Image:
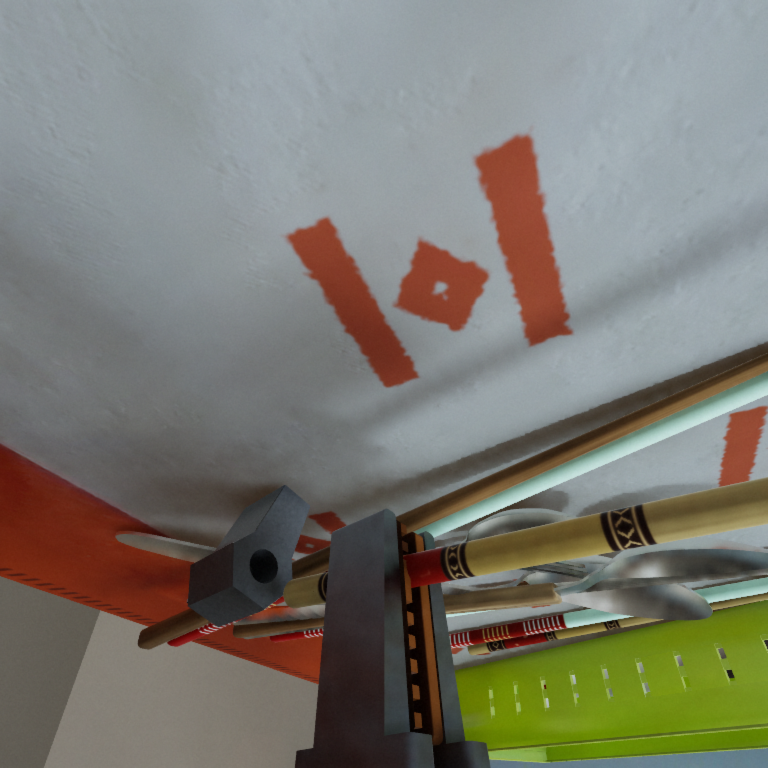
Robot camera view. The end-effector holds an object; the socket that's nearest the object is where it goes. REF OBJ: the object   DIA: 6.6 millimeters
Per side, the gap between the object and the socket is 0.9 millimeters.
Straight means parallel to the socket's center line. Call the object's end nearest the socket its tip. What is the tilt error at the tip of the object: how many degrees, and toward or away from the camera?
3° toward the camera
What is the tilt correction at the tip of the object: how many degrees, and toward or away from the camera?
3° away from the camera
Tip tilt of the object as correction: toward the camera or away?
As correction, the tip should be tilted 3° away from the camera.
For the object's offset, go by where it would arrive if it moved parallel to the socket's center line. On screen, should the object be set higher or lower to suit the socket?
higher
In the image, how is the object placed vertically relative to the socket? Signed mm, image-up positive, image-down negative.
-9 mm
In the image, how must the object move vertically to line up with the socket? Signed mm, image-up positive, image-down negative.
+9 mm
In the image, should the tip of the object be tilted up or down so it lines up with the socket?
down
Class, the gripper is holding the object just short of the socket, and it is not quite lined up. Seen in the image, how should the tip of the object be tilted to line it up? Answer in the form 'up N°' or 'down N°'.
down 7°
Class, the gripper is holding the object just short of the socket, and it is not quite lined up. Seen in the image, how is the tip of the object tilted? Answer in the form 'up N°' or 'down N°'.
up 7°
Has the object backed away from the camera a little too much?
Yes
